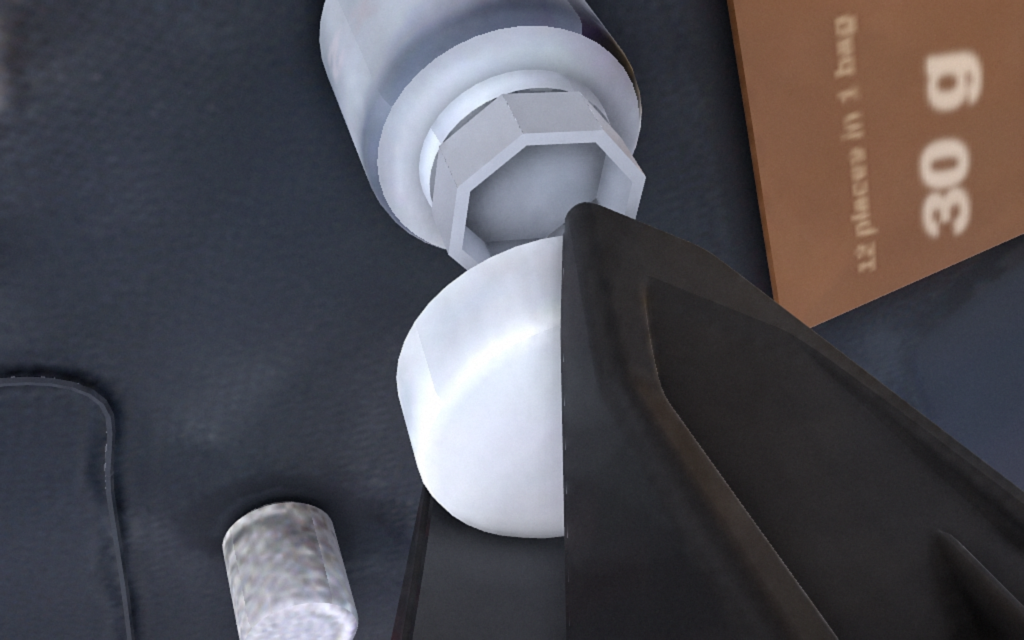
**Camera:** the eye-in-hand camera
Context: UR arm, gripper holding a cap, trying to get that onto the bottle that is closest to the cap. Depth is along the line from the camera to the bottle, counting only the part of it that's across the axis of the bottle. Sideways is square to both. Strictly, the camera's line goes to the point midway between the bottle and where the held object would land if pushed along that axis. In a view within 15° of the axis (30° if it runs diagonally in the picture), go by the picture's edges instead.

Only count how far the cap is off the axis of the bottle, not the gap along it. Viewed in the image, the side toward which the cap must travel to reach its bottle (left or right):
Right
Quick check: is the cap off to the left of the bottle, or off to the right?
It's off to the left.
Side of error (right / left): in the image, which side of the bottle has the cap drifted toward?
Left
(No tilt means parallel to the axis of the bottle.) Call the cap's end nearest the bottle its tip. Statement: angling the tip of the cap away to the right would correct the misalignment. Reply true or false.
false
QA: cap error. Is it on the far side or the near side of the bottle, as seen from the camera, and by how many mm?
Near side, 7 mm
